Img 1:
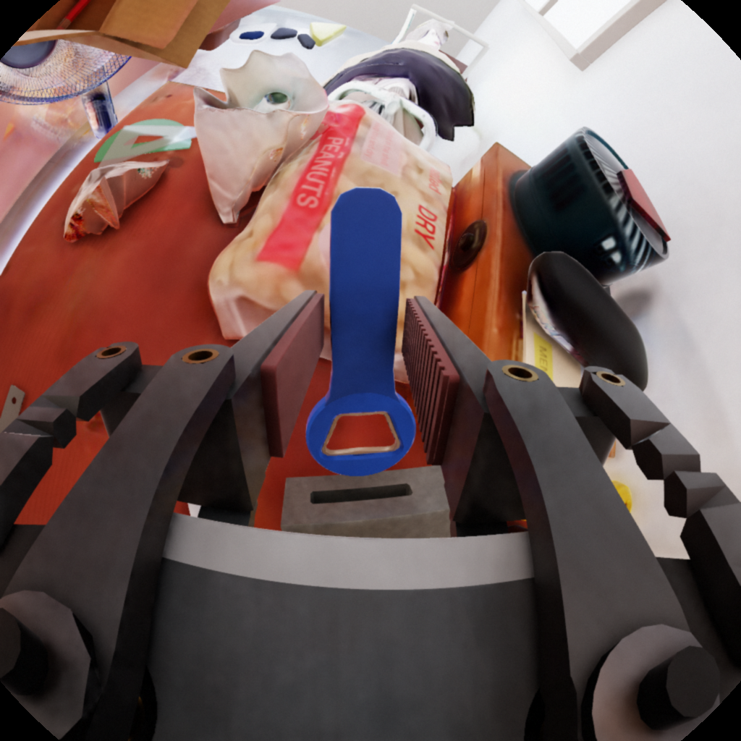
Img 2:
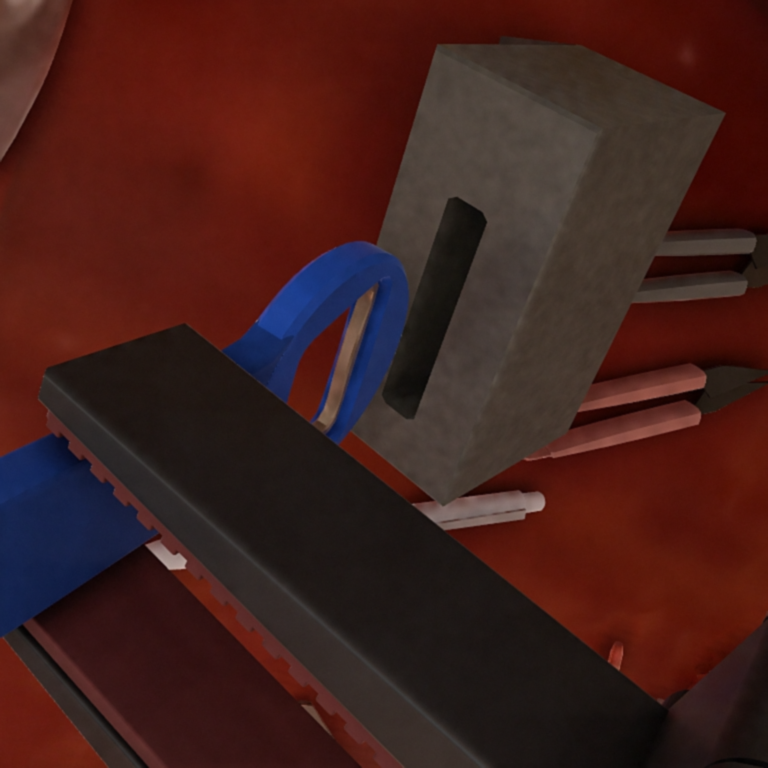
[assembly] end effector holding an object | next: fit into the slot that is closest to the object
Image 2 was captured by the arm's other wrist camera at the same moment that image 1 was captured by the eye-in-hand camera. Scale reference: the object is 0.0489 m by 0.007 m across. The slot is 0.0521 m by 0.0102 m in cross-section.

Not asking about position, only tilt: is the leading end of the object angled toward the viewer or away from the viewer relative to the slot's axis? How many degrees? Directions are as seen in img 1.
away, 9 degrees
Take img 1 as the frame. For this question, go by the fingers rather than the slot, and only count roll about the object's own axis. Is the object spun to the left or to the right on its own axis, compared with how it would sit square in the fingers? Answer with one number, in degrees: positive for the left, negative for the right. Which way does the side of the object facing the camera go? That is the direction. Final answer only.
-8
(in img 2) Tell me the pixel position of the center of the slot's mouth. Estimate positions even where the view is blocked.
[430, 315]
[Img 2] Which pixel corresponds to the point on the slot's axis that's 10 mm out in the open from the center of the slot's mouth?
[399, 325]
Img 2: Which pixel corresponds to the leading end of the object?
[388, 330]
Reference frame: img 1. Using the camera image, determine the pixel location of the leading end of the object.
[360, 472]
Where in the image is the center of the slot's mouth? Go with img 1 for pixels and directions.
[361, 494]
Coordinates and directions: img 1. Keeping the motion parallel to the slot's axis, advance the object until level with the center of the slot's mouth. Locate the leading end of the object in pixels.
[361, 494]
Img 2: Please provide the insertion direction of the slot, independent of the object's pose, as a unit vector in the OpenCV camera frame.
[0.65, -0.26, 0.71]
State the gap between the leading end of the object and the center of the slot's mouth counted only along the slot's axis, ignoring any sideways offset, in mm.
13.8 mm
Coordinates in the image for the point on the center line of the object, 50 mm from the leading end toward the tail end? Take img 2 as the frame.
[224, 423]
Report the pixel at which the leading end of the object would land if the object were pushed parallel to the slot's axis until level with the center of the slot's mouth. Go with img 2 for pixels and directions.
[430, 316]
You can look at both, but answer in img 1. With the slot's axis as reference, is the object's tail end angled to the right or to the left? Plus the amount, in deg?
right, 2 degrees
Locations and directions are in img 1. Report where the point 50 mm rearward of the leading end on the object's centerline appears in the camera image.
[362, 383]
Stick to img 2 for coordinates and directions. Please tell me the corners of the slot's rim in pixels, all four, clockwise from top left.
[450, 192], [489, 216], [412, 423], [380, 398]
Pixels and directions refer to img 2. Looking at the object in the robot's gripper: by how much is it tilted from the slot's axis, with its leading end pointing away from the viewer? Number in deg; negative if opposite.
+7
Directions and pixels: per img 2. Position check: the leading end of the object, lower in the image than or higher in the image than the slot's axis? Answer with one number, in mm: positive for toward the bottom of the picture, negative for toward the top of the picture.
+0.3
